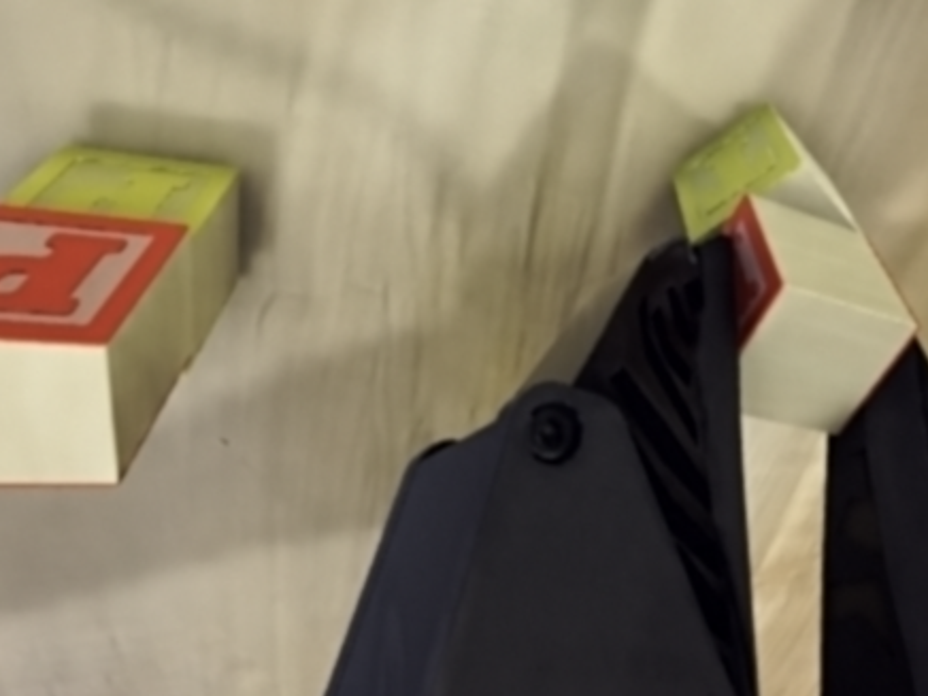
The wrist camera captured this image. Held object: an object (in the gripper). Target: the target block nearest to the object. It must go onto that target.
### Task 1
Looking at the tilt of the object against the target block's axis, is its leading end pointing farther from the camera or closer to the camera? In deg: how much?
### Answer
1 deg farther
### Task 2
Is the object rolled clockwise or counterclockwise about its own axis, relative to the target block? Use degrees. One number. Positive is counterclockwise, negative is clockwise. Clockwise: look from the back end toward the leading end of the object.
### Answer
26
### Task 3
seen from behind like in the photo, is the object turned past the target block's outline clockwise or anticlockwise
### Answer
anticlockwise
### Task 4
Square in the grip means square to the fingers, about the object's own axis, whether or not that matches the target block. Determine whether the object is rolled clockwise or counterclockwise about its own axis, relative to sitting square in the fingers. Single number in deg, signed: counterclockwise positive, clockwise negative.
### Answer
8
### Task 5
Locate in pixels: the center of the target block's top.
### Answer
[784, 244]
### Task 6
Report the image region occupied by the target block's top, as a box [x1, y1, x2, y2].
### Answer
[689, 161, 870, 317]
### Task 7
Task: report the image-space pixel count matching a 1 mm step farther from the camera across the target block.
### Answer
3.5
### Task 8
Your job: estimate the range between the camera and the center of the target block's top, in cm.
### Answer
16.0 cm
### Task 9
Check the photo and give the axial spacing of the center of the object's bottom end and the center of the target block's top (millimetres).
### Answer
6
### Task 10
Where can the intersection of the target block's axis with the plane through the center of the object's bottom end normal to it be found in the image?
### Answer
[791, 261]
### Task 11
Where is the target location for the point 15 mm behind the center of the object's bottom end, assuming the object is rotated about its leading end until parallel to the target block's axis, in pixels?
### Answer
[793, 315]
